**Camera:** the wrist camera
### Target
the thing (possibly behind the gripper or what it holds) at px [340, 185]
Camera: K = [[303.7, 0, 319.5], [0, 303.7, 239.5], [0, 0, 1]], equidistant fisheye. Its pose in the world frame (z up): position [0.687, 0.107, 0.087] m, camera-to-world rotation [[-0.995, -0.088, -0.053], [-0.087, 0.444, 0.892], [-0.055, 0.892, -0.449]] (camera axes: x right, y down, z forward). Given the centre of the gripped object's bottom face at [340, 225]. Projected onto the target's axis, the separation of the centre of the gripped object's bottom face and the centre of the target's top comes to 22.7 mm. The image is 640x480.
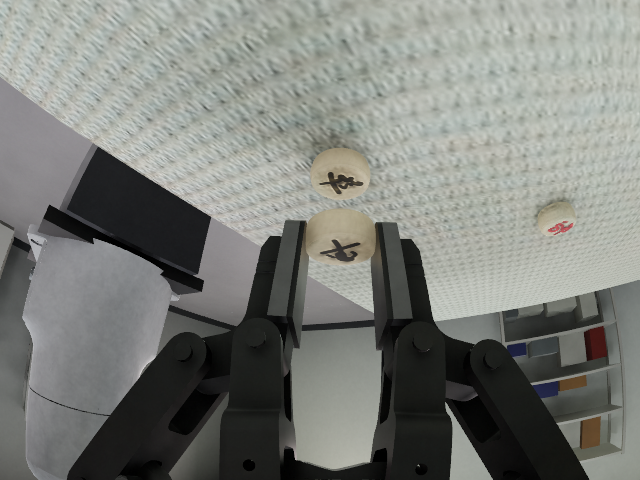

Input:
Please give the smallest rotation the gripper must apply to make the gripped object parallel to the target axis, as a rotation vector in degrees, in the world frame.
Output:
[-1, 1, 0]
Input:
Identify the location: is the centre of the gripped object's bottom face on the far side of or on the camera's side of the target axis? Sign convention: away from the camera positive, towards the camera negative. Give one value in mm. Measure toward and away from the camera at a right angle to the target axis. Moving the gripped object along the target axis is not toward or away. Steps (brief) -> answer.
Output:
Leading end at [340, 225], target at [340, 185]
Gap along the axis ≈ 22.7 mm
Pushed straight on, it lands at [341, 175]
Its miss has a component of 9.8 px towards the camera
Scale that way ≈ 1.53 px/mm
Offset = 9.8 / 1.53 = 6.4 mm
Answer: -6.4
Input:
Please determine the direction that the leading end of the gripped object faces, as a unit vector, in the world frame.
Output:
[0.01, 0.02, -1.00]
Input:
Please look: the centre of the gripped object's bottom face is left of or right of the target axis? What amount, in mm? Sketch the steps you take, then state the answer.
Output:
Leading end at [340, 225], target at [340, 185]
Gap along the axis ≈ 22.7 mm
Pushed straight on, it lands at [341, 175]
Its miss has a component of 1.5 px right
Scale that way ≈ 2.49 px/mm
Offset = 1.5 / 2.49 = 0.6 mm
Answer: right, 0.6 mm
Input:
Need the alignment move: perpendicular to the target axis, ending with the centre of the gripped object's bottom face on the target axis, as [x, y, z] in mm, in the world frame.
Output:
[-0.3, 6.4, 0.0]
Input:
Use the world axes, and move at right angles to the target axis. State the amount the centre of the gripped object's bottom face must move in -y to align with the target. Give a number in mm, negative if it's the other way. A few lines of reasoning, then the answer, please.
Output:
Move right ≈ -0.6 mm, along [-0.99, -0.13, 0.00]
Move away from the camera ≈ 6.4 mm, along [-0.13, 0.99, 0.00]
y: -0.6 × -0.13 + 6.4 × 0.99 = 6.4 mm
Answer: -6.4
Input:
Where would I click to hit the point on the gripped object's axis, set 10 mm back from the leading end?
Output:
[340, 250]
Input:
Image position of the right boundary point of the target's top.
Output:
[369, 185]
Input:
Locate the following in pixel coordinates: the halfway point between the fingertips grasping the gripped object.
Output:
[340, 253]
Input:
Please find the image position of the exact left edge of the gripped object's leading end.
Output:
[306, 224]
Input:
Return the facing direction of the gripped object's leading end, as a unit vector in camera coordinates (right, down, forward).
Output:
[0.04, -0.88, 0.47]
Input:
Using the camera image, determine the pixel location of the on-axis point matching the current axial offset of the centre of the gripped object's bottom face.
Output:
[338, 233]
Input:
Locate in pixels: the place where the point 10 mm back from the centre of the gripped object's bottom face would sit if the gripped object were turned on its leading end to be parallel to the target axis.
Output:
[339, 251]
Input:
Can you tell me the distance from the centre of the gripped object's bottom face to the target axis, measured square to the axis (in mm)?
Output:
6.4 mm
